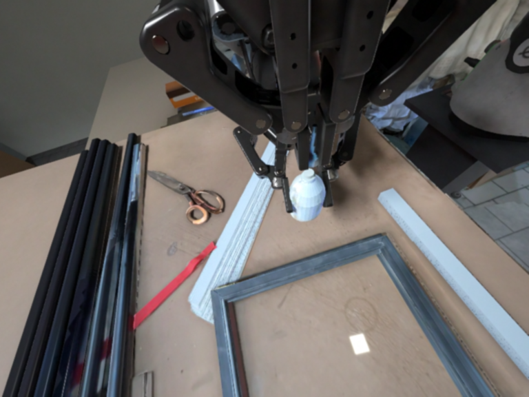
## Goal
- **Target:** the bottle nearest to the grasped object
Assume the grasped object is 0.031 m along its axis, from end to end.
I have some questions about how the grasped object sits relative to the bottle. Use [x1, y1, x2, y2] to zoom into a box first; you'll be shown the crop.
[260, 120, 370, 230]
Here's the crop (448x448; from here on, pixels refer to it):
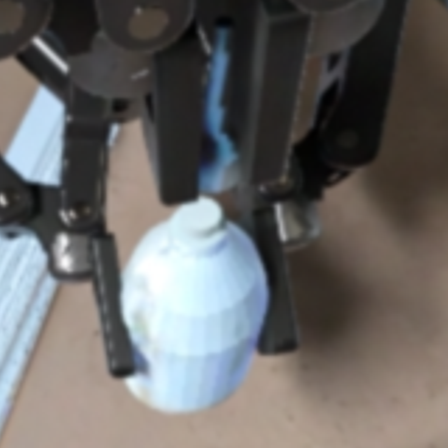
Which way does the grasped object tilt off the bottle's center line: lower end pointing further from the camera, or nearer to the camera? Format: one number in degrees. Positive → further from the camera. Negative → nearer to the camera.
-1
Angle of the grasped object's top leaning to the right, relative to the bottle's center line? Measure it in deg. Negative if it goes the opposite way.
-1
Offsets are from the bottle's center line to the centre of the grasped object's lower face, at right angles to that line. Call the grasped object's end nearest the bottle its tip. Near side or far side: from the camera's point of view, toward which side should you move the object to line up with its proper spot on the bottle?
Far side
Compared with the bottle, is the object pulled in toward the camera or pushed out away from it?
Pulled in
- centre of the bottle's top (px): [200, 213]
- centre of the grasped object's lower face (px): [211, 165]
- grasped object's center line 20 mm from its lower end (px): [220, 82]
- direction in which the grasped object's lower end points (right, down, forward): [0.15, 0.51, 0.85]
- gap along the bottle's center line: 24.4 mm
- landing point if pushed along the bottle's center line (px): [202, 242]
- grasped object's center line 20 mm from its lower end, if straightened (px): [221, 83]
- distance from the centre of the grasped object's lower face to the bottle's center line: 7.9 mm
